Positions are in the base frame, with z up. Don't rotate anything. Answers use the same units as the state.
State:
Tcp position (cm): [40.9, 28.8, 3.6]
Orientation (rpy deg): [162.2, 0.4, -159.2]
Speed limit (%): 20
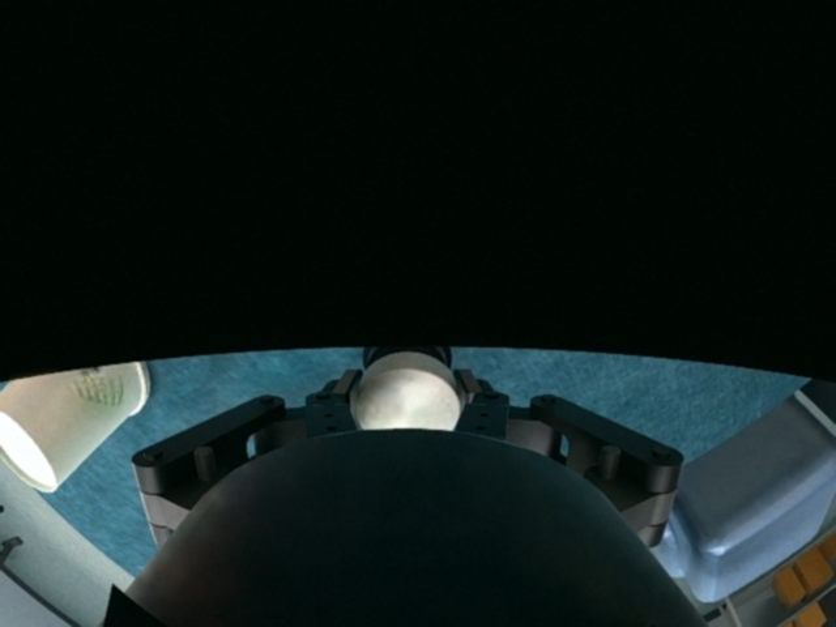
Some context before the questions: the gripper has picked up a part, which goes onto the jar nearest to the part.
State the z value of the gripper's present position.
3.6
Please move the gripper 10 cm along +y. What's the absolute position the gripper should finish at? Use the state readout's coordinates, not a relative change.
[40.9, 38.8, 3.6]
